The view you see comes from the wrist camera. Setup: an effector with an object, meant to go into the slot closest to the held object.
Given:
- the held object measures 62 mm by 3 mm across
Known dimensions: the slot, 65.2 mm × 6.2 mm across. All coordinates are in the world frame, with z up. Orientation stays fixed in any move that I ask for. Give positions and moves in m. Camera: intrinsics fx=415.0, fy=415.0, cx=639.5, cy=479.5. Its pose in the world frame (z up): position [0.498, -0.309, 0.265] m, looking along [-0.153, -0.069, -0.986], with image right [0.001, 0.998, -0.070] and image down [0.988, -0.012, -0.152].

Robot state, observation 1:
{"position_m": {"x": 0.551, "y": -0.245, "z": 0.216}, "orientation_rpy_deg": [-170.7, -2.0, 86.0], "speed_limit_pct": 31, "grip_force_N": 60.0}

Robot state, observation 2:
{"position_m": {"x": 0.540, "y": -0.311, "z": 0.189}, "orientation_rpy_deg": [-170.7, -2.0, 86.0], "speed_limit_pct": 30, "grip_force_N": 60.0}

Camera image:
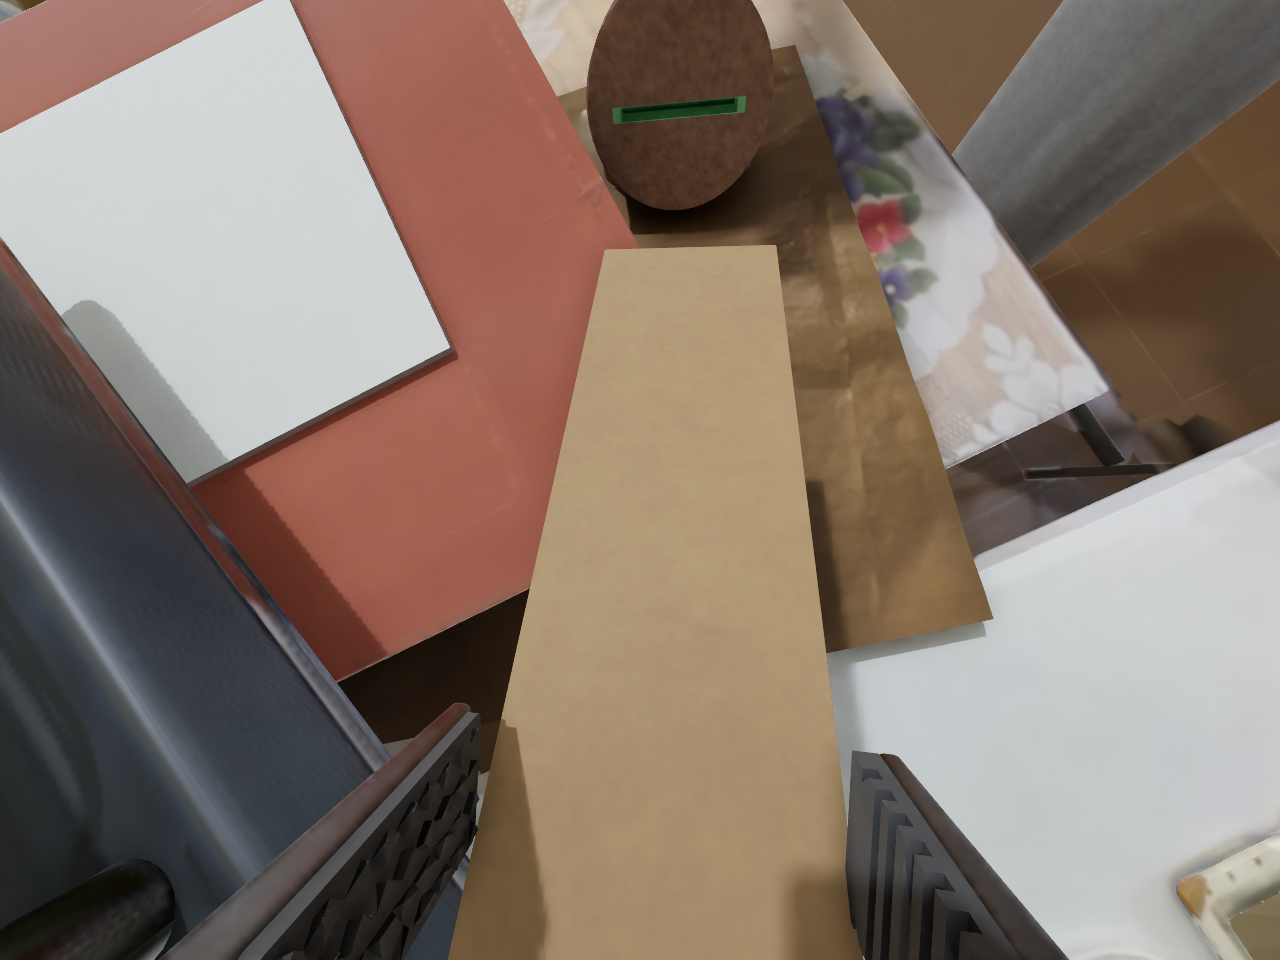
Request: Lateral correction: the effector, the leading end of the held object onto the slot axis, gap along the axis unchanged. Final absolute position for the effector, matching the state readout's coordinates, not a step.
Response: {"x": 0.540, "y": -0.311, "z": 0.189}
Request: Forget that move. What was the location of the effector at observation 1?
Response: {"x": 0.551, "y": -0.245, "z": 0.216}
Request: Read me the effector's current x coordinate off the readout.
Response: 0.540
